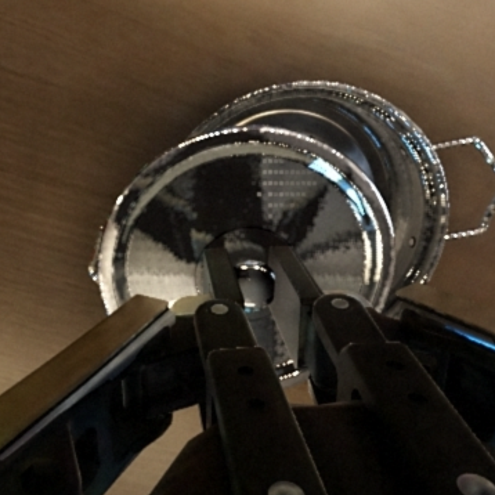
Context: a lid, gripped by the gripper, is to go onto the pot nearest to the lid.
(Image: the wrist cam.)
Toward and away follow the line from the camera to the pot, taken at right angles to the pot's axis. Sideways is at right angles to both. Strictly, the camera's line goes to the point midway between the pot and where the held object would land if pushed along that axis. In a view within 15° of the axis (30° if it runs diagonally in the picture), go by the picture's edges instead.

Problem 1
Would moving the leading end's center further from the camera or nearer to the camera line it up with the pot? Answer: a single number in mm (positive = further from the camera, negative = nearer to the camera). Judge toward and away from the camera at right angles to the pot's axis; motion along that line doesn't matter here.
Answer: -2

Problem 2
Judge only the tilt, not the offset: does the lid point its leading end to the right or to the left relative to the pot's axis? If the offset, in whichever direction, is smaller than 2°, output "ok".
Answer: ok

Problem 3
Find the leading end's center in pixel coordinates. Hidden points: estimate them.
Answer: [245, 270]

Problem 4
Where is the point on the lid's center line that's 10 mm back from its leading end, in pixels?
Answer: [249, 284]

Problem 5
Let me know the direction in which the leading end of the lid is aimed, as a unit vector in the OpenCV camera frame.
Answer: [-0.01, -0.33, 0.94]

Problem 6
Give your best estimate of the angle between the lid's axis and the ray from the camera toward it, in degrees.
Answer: 28°

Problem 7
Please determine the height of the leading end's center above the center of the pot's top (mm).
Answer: 2 mm

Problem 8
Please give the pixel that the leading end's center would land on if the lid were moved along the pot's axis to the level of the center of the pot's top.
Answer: [244, 268]

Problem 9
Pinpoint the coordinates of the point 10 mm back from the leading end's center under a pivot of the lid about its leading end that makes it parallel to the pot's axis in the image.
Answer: [250, 283]
